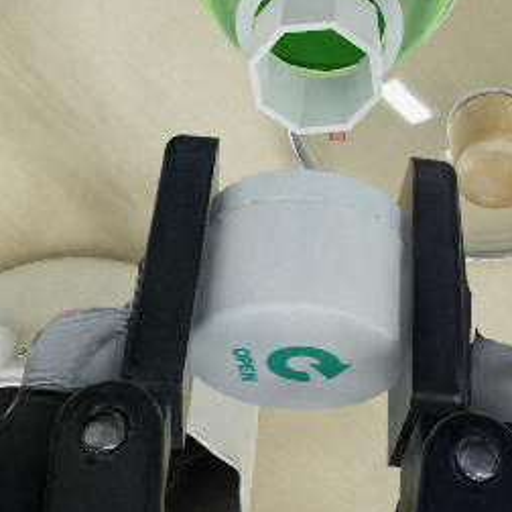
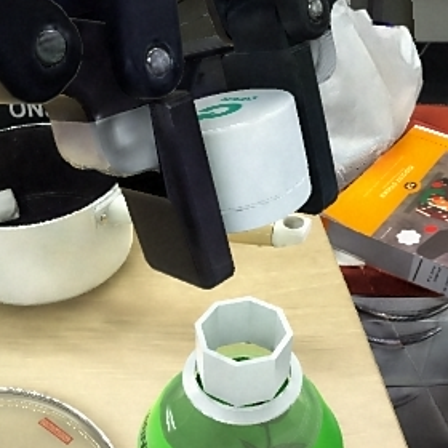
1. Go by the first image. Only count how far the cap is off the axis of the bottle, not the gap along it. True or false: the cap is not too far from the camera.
False

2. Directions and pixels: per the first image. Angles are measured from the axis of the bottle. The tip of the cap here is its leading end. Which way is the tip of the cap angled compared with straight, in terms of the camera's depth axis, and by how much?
Toward the camera, 17°
